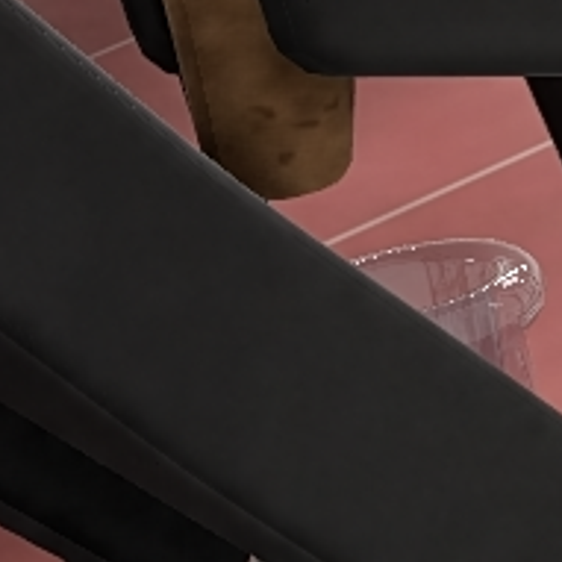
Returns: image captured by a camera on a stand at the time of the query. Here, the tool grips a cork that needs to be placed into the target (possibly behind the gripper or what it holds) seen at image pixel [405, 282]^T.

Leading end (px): [279, 188]
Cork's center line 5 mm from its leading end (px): [270, 58]
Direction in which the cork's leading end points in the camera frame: [0.04, 0.94, 0.34]
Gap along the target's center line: 5.9 mm
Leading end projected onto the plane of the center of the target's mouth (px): [316, 336]
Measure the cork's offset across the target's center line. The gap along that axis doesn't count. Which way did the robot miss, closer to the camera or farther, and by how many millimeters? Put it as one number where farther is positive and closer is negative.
-3.9 mm
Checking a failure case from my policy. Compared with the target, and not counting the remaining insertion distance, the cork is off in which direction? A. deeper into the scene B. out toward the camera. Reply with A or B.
B
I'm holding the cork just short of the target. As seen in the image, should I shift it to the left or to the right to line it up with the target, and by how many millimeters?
To the right, 3.8 mm
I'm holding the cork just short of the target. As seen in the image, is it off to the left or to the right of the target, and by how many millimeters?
To the left, 3.8 mm
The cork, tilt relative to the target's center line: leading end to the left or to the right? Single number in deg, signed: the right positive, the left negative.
-10
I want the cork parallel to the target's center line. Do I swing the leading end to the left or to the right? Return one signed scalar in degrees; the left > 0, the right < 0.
-10
